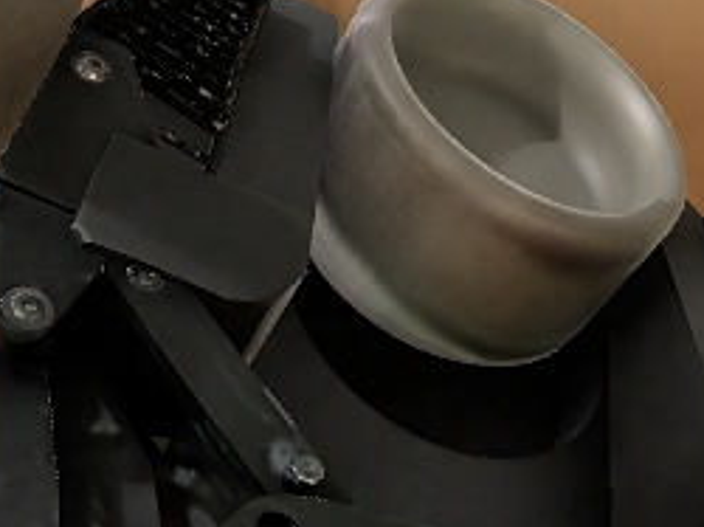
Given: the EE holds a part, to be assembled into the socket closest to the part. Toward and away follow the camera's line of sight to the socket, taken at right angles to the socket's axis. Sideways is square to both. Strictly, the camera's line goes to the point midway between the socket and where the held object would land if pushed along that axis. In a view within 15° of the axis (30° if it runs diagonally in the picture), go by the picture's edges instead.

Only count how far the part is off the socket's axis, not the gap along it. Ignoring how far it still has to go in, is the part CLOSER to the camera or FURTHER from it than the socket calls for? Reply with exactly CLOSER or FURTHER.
FURTHER
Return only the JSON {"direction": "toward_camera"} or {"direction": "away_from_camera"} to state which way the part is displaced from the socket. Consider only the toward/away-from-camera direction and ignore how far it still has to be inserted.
{"direction": "away_from_camera"}
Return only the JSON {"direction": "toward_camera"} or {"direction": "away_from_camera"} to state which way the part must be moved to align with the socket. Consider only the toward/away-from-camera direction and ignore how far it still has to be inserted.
{"direction": "toward_camera"}
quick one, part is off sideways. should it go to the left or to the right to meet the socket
to the right
